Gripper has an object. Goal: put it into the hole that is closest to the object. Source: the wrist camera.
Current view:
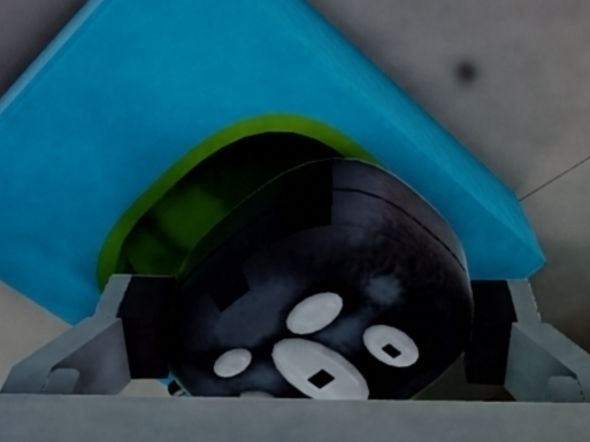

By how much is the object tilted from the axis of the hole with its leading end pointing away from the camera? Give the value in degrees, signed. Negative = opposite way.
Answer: -3

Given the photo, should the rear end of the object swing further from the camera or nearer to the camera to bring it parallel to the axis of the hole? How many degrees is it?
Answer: nearer, 3 degrees

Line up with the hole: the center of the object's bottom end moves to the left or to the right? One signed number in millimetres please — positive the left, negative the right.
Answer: 14.0

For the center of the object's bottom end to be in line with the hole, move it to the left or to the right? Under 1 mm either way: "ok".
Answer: left

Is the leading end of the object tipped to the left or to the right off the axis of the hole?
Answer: right
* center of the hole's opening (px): (259, 259)
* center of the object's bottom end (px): (318, 271)
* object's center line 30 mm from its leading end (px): (314, 367)
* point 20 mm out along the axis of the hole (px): (257, 315)
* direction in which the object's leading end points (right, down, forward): [0.02, -0.52, 0.85]
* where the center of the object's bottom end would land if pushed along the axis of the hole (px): (318, 260)
